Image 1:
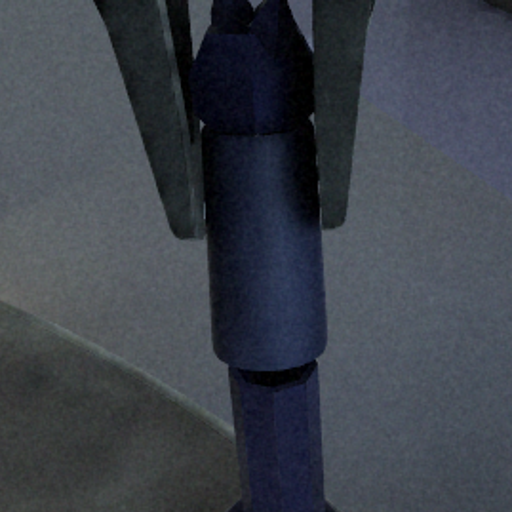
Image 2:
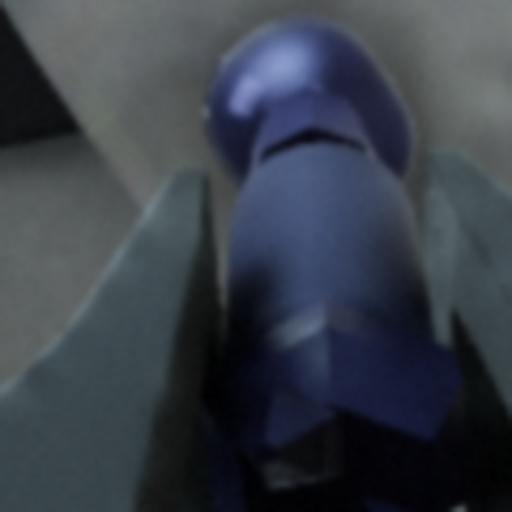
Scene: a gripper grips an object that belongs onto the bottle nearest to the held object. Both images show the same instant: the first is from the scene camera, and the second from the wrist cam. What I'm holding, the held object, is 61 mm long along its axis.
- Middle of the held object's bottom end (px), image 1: (270, 345)
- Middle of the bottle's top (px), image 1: (272, 365)
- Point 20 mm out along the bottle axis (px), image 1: (266, 267)
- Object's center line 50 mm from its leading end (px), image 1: (253, 59)
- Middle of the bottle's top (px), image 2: (316, 194)
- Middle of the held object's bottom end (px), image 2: (322, 226)
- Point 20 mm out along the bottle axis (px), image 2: (318, 235)
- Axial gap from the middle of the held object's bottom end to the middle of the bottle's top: 2 mm
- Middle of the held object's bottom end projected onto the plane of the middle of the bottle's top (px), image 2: (321, 222)
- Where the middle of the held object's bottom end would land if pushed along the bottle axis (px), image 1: (271, 355)
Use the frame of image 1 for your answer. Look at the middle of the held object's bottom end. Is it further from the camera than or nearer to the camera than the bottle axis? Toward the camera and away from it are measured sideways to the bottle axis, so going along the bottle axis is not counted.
Further
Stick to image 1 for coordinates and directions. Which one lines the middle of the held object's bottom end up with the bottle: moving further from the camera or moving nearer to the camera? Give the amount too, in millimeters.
Nearer, 3 mm
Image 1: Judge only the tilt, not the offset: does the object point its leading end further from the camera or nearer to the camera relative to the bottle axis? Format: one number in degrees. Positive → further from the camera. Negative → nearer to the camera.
-8
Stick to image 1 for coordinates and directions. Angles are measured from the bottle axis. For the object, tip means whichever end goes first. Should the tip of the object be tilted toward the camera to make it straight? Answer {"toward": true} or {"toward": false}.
{"toward": false}
